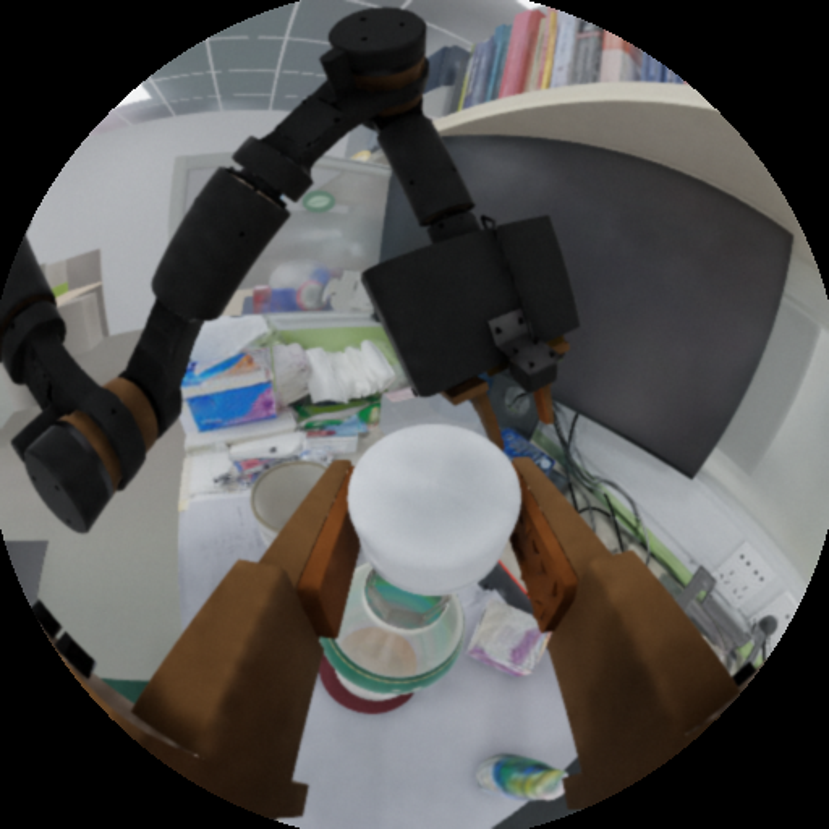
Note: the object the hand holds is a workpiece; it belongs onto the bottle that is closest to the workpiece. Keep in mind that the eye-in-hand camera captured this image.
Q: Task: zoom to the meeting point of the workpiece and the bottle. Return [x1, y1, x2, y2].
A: [300, 420, 580, 700]
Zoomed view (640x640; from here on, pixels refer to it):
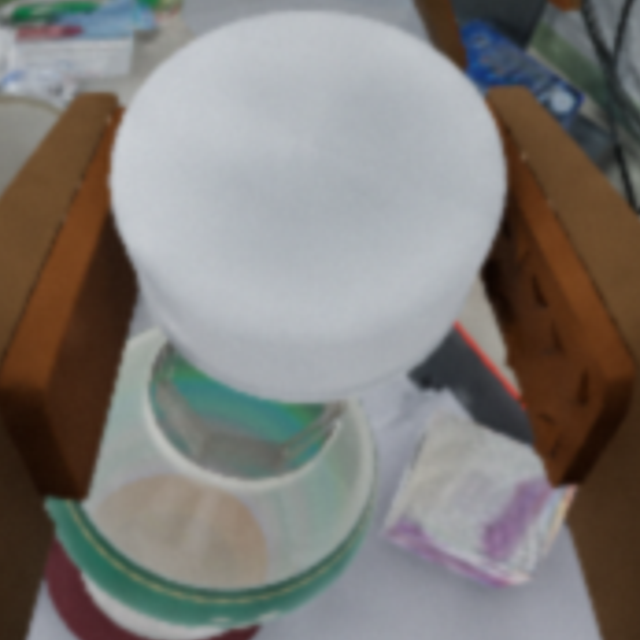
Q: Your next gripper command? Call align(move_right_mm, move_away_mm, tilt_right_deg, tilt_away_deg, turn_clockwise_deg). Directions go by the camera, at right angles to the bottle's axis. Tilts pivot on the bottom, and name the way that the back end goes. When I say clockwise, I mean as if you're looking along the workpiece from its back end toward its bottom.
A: align(-0.1, 1.7, 8, 14, 0)
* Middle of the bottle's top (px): (257, 364)
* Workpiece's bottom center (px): (305, 241)
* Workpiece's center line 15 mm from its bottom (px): (308, 153)
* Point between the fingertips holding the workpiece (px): (303, 157)
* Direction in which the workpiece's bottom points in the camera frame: [0.04, 0.73, 0.68]
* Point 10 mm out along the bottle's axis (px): (271, 327)
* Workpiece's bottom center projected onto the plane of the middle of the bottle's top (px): (253, 375)
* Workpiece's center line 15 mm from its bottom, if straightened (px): (347, 126)
